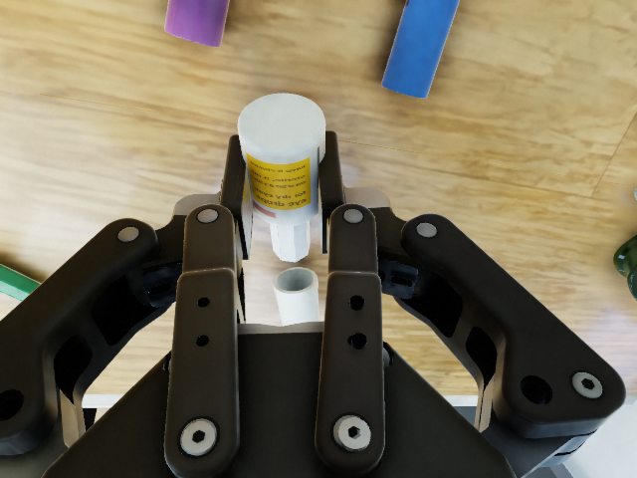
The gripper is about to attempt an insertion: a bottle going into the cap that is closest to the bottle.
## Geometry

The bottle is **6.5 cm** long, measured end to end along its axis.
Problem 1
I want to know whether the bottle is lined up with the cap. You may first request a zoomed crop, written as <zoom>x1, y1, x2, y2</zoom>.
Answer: <zoom>130, 110, 390, 370</zoom>
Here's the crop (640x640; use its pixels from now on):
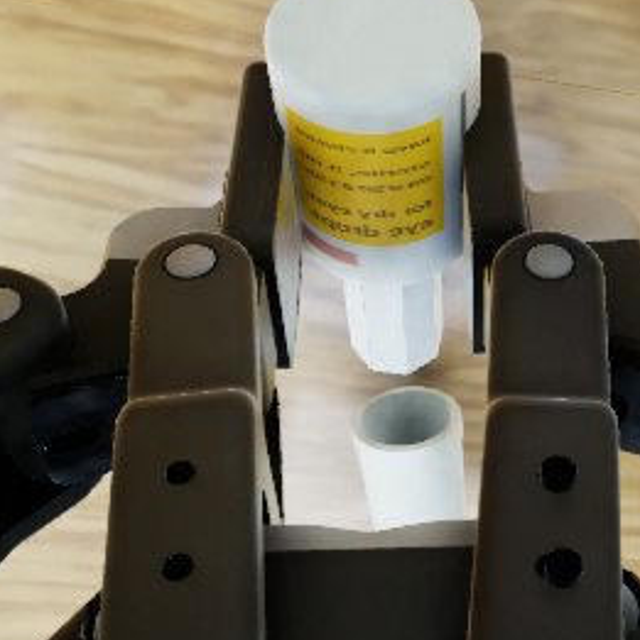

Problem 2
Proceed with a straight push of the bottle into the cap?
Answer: No. Swing the bottle's tail end 24.1° away from the viewer, pivoting on its leading end. Move the bottle 6.0 mm away from the viewer. Then push it straight in.

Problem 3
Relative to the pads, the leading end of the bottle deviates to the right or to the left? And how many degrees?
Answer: Right, 0.4°
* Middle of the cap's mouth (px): (406, 417)
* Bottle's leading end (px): (397, 336)
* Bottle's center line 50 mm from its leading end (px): (379, 115)
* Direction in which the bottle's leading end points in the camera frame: [0.00, 0.58, 0.82]
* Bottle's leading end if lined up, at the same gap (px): (392, 318)
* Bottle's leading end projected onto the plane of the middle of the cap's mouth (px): (411, 437)
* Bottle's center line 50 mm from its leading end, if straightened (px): (356, 36)
